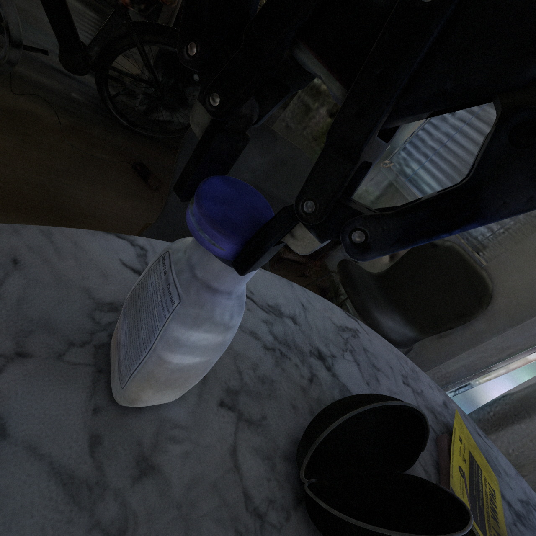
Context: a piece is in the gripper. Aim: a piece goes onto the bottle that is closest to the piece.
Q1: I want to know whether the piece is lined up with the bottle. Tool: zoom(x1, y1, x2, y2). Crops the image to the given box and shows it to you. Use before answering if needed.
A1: zoom(130, 170, 280, 320)
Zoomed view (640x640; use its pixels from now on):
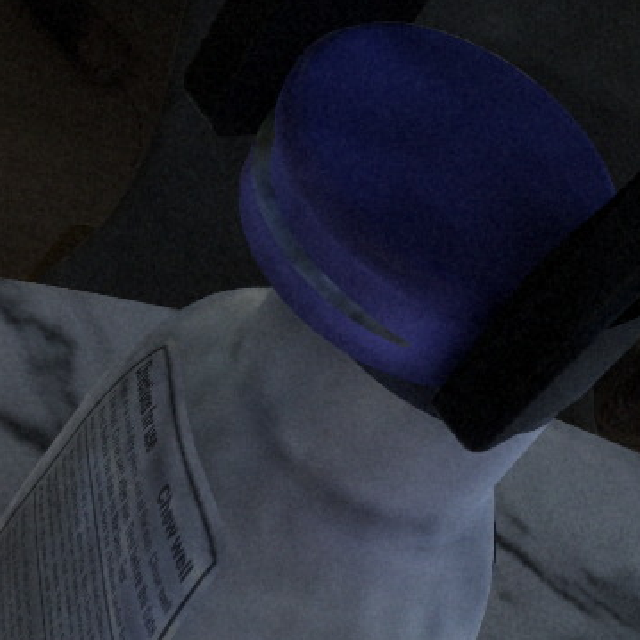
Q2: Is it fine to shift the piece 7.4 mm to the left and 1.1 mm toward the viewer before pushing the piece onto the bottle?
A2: No. That move goes the wrong way. Swing the piece's rear end 10° away from the viewer, pivoting on its lower end. Move the piece 7.4 mm to the right and 1.1 mm toward the viewer. Then push it straight on.
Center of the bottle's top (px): (440, 313)
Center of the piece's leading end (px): (410, 242)
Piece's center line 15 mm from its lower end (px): (470, 151)
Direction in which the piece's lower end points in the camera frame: [-0.51, 0.54, 0.67]
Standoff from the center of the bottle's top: 4.5 mm
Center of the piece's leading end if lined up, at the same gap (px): (460, 286)
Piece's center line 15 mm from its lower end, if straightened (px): (480, 142)
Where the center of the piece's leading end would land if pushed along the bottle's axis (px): (390, 270)
